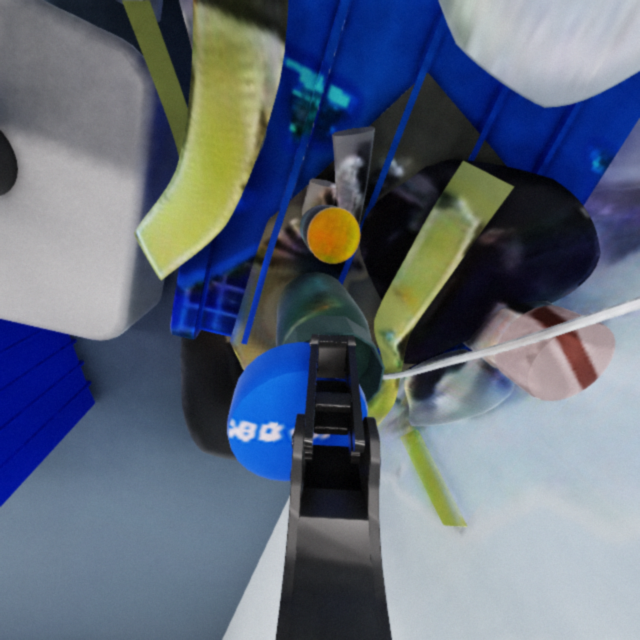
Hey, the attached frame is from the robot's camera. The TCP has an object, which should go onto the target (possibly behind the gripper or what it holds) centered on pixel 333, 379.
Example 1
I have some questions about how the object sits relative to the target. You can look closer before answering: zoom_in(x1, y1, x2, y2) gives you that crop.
zoom_in(160, 220, 440, 500)
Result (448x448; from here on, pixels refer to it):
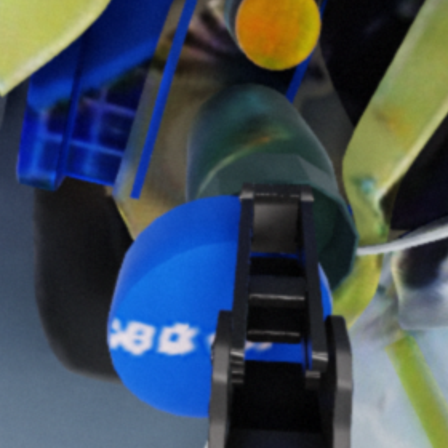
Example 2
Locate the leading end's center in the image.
(220, 283)
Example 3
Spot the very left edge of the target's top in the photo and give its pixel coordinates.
(193, 271)
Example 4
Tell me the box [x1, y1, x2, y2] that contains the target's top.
[193, 179, 357, 318]
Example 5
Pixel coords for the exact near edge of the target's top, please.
(265, 180)
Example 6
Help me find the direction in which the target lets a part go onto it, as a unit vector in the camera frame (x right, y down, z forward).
[-0.13, -0.40, 0.91]
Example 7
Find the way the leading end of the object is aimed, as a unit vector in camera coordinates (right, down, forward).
[-0.18, -0.37, 0.91]
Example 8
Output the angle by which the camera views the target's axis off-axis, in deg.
37
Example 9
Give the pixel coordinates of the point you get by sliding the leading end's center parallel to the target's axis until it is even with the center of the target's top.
(218, 269)
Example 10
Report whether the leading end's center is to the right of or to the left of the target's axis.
Left
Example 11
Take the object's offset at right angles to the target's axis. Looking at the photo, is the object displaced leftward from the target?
Yes
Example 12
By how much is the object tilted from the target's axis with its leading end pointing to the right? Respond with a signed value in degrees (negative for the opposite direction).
-3
